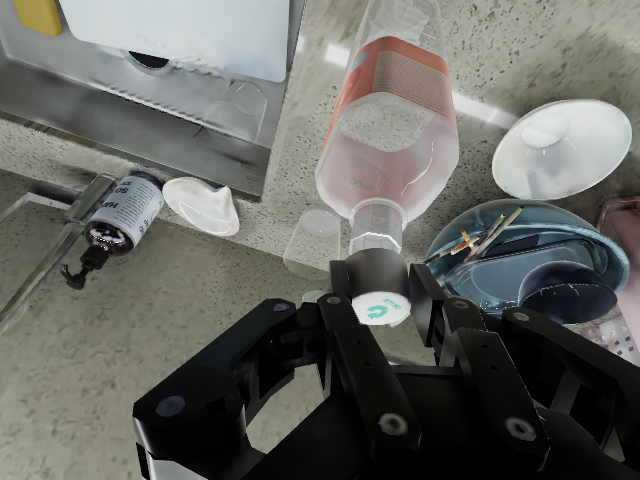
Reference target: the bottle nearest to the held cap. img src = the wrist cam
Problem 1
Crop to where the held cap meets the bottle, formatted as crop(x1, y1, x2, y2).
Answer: crop(310, 220, 460, 370)
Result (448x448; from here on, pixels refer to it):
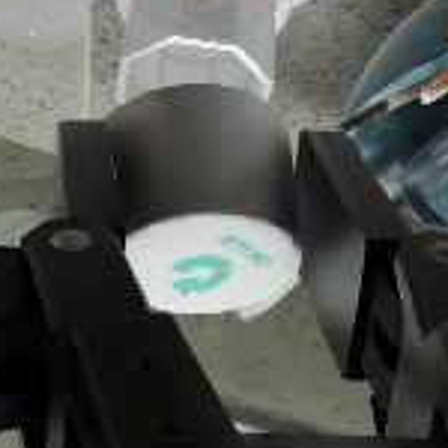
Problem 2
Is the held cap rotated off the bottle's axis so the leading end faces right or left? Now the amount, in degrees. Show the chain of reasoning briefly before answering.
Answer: Leading end at (188, 146)
20 mm back along its center line: (199, 249)
If it were straight, that would be at (179, 249)
The difference has a component of 19.8 px right
At about 6.56 px/mm, that's 19.8 / 6.56 = 3.0 mm
Its rear end leans asin(3.0 / 20) = 9° that way, so its leading end points left
Answer: left, 9 deg
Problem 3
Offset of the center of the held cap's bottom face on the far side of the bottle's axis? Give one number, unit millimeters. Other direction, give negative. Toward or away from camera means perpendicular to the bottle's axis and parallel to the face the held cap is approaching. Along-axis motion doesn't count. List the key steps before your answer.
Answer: Leading end at (188, 146), bottle at (192, 90)
Gap along the axis ≈ 11.9 mm
Pushed straight on, it lands at (193, 91)
Its miss has a component of 1.1 px farther from the camera
Scale that way ≈ 3.66 px/mm
Offset = 1.1 / 3.66 = 0.3 mm
Answer: 0.3
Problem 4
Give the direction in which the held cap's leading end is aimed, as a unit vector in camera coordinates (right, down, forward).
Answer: [0.02, -0.74, 0.67]
